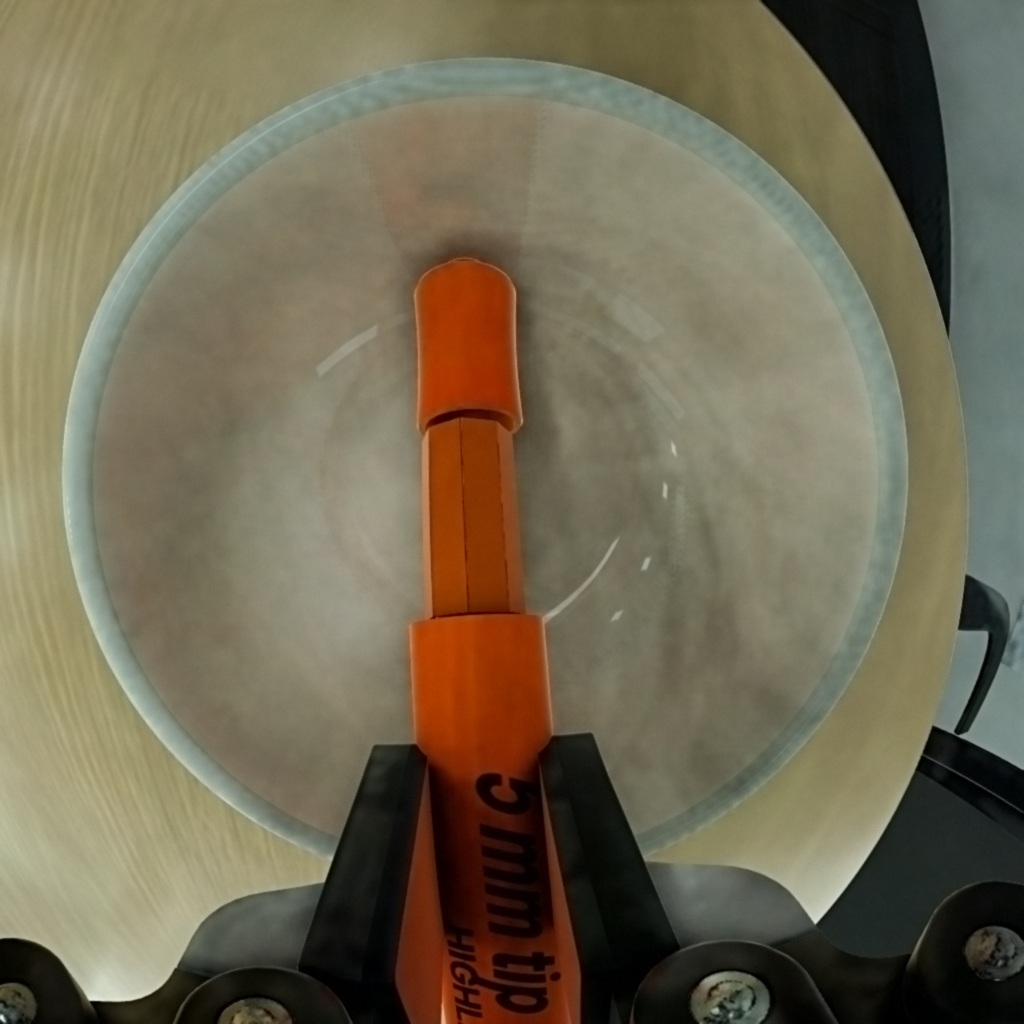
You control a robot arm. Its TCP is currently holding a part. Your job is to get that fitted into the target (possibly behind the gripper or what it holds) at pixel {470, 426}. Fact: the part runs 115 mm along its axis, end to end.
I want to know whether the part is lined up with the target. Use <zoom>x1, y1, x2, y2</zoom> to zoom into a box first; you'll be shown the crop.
<zoom>250, 280, 690, 720</zoom>
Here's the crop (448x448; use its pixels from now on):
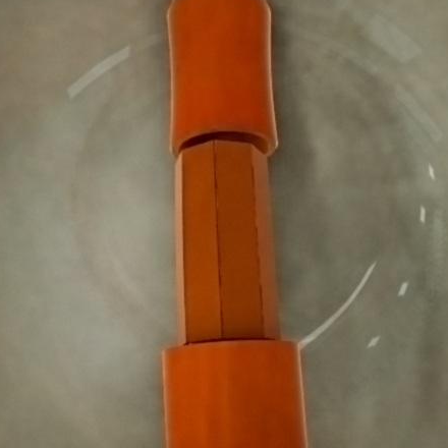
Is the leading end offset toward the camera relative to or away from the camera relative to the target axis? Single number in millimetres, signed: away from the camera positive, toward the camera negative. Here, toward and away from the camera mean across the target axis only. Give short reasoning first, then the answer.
Leading end at [220, 161], target at [224, 149]
Gap along the axis ≈ 5.3 mm
Pushed straight in, it lands at [219, 128]
Its miss has a component of 21.5 px toward the camera
Scale that way ≈ 2.49 px/mm
Offset = 21.5 / 2.49 = 8.6 mm
Answer: -8.6
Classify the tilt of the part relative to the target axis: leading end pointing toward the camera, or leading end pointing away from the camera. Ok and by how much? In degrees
Away, 6°
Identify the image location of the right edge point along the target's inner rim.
[269, 147]
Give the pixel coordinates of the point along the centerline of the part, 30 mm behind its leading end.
[231, 372]
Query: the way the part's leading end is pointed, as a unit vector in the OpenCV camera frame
[-0.07, -0.95, 0.31]
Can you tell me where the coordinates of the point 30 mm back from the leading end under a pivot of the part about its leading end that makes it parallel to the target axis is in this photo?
[231, 372]
